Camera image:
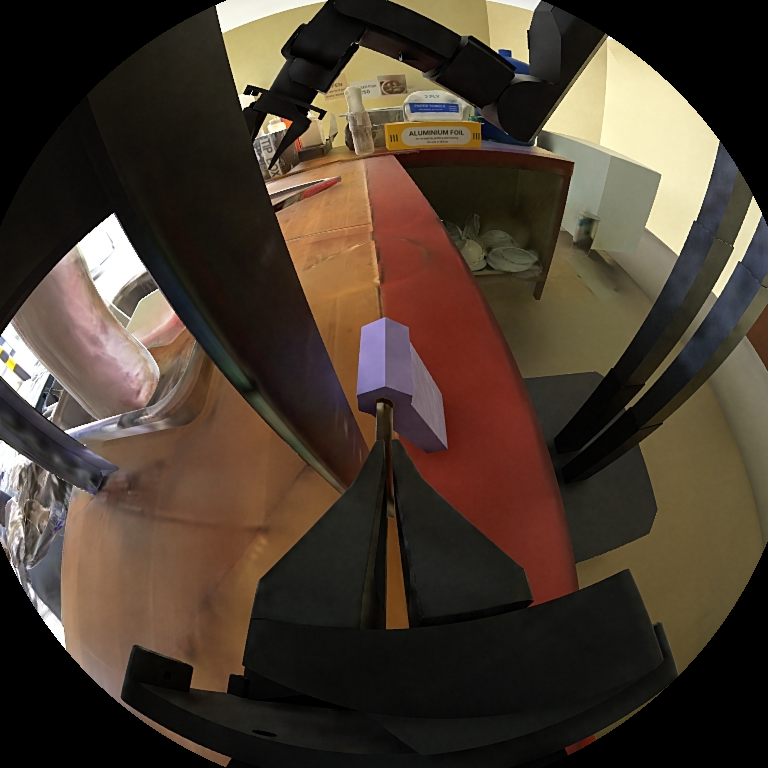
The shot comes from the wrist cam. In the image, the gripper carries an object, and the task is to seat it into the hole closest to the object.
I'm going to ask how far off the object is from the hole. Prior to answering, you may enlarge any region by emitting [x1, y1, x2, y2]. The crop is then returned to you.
[330, 370, 430, 470]
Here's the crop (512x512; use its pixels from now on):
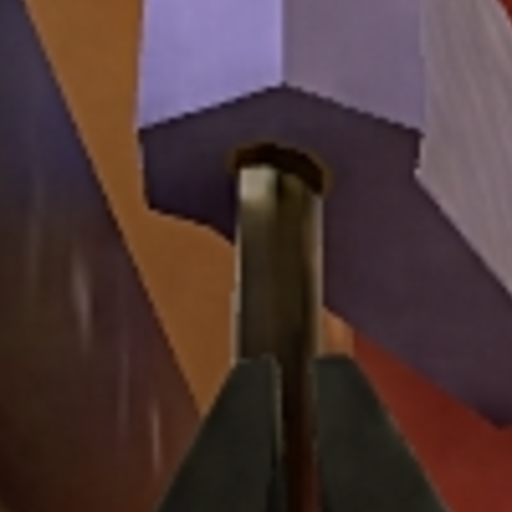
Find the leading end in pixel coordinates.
[279, 187]
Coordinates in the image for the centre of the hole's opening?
[280, 172]
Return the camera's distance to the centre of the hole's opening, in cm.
12.9 cm
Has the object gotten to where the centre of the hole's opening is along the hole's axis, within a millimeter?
yes
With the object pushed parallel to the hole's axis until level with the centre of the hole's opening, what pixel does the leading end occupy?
[279, 184]
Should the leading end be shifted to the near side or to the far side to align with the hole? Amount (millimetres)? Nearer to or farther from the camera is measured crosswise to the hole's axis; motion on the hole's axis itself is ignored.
near side, 2 mm
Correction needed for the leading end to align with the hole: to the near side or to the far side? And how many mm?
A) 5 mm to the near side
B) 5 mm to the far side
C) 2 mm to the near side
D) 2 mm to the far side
C
